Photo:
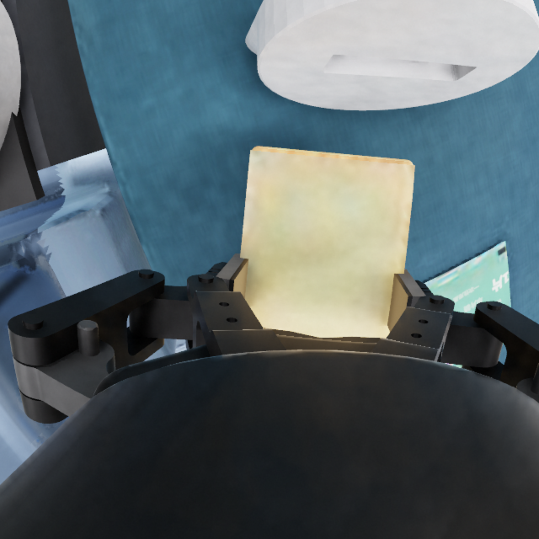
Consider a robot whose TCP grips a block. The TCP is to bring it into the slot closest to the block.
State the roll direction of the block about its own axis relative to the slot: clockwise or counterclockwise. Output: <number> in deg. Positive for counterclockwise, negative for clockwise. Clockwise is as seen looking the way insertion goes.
15.6

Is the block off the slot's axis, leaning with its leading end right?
Yes

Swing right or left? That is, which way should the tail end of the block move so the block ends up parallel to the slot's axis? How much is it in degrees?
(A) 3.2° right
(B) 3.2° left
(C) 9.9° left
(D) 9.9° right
D

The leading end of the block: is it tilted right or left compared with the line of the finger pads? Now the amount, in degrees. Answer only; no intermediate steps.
Right, 0.2°

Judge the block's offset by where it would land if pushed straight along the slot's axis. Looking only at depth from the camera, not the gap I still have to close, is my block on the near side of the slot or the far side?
It's on the far side.

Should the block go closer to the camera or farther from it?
Closer

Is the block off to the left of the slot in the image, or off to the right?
It's off to the left.

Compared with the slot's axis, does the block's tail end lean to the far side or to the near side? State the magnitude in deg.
Far side, 5.5°
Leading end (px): (333, 152)
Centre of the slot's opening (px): (402, 69)
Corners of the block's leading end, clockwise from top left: (253, 143), (413, 158), (405, 160), (259, 146)
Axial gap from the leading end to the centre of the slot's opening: 32.6 mm
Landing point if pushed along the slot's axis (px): (328, 80)
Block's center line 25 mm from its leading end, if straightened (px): (337, 211)
